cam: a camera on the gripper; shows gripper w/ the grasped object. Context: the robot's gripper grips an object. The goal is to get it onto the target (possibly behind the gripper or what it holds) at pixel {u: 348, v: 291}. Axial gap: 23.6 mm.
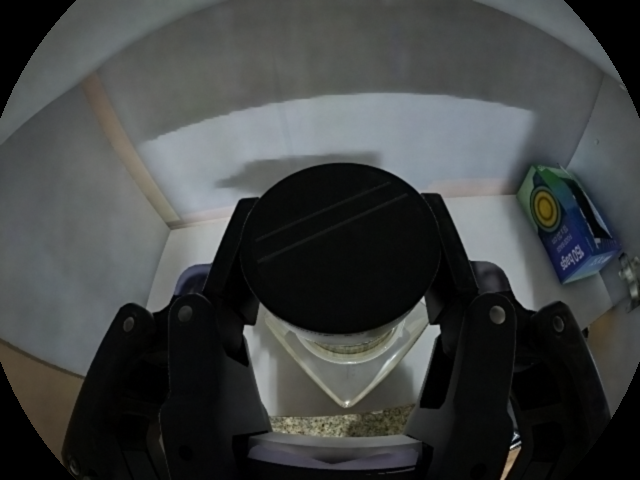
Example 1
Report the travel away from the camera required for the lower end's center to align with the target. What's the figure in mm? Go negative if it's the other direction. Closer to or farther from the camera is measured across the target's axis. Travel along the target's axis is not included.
0
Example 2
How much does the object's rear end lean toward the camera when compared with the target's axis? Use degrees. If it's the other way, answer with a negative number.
3
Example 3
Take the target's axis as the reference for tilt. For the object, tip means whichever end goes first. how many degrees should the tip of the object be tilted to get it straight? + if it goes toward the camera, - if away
+3°
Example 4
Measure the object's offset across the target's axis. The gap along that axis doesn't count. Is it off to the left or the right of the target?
left
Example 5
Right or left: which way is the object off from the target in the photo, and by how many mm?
Left, 2 mm
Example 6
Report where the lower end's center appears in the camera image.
[341, 261]
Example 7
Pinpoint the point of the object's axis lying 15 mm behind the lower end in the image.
[339, 235]
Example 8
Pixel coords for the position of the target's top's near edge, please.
[349, 350]
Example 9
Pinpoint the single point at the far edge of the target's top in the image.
[346, 243]
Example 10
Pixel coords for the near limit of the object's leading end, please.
[342, 346]
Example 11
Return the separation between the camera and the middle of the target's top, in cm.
9.8 cm
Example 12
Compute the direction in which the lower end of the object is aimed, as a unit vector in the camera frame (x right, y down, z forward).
[0.10, 0.55, 0.83]
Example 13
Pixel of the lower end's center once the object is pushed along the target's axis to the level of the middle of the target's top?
[342, 291]
